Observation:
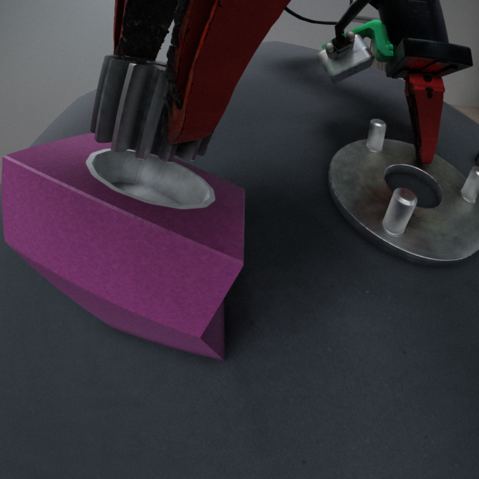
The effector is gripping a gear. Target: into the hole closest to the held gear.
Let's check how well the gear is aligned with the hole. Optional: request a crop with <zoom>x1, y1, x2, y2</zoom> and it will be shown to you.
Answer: <zoom>0, 10, 260, 270</zoom>
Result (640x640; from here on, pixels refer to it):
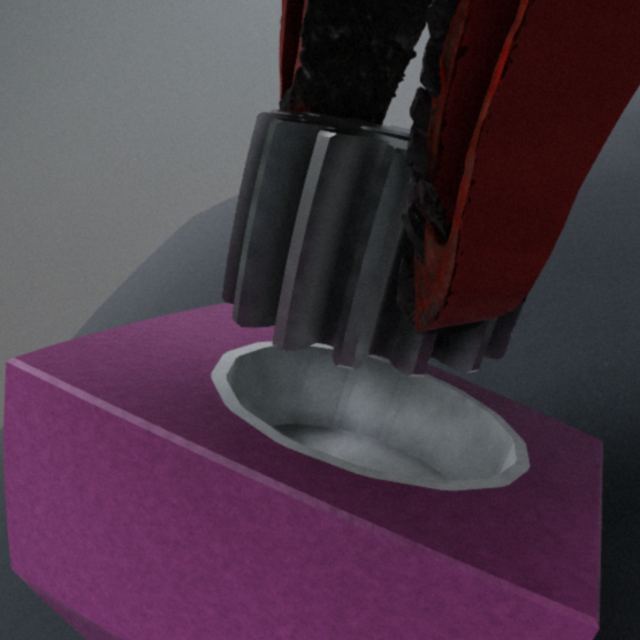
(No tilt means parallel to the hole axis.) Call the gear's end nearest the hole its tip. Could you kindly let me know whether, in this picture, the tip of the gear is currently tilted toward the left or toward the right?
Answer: The tip is tilted toward the right.
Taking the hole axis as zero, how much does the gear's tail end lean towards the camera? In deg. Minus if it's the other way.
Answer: +8.7
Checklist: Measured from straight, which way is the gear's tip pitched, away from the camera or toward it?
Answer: The tip is pitched 8.7° away from the camera.
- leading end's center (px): (367, 309)
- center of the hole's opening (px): (376, 401)
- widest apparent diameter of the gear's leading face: 285 px
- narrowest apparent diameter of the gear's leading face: 103 px
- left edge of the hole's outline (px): (233, 360)
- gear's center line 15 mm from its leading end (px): (395, 211)
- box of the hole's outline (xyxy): [228, 345, 515, 480]
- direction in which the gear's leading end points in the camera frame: [-0.38, 0.72, 0.58]
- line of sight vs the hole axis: 70.7 deg
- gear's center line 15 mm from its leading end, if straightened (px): (405, 212)
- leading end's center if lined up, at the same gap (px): (404, 323)
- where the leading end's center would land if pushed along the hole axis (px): (341, 387)
